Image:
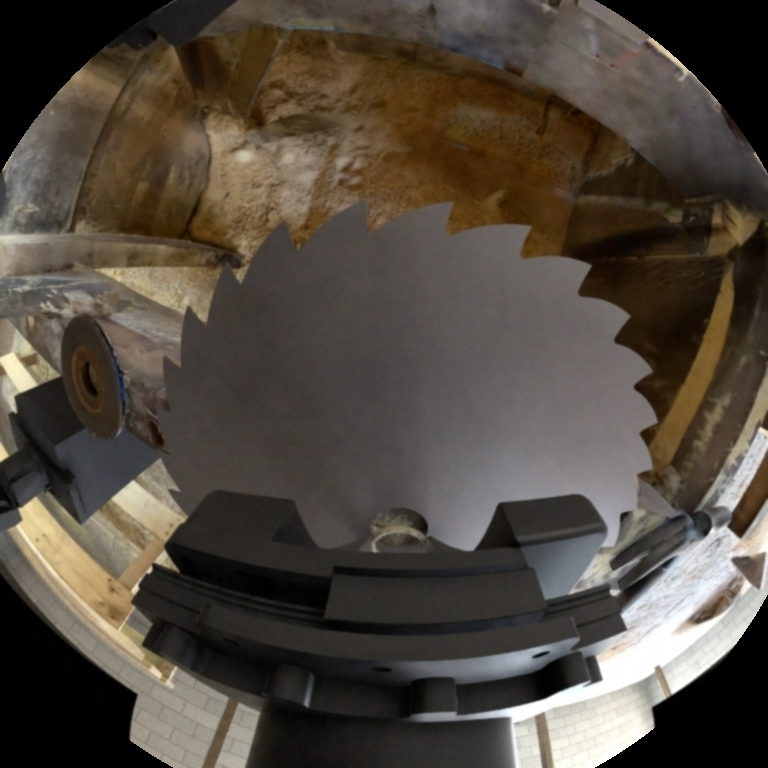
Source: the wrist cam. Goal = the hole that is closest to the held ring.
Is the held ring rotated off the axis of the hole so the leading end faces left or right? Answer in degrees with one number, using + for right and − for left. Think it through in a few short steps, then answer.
Leading end at x=398, y=544
10 mm back along its center line: x=398, y=558
If it were straight, that would be at x=398, y=557
The difference has a component of 0.5 px right
At about 1.96 px/mm, that's 0.5 / 1.96 = 0.3 mm
Its rear end leans asin(0.3 / 10) = 2° that way, so its leading end points left
So: -2

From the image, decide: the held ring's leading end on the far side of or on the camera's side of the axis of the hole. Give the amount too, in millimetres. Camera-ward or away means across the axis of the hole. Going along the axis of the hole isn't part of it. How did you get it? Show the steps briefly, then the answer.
Leading end at x=398, y=544, hole at x=399, y=529
Gap along the axis ≈ 2.5 mm
Pushed straight in, it lands at x=399, y=540
Its miss has a component of 11.6 px away from the camera
Scale that way ≈ 1.25 px/mm
Offset = 11.6 / 1.25 = 9.3 mm
So: Far side, 9.3 mm
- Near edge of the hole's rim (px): x=400, y=507
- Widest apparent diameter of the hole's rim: 58 px
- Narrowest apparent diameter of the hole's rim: 39 px
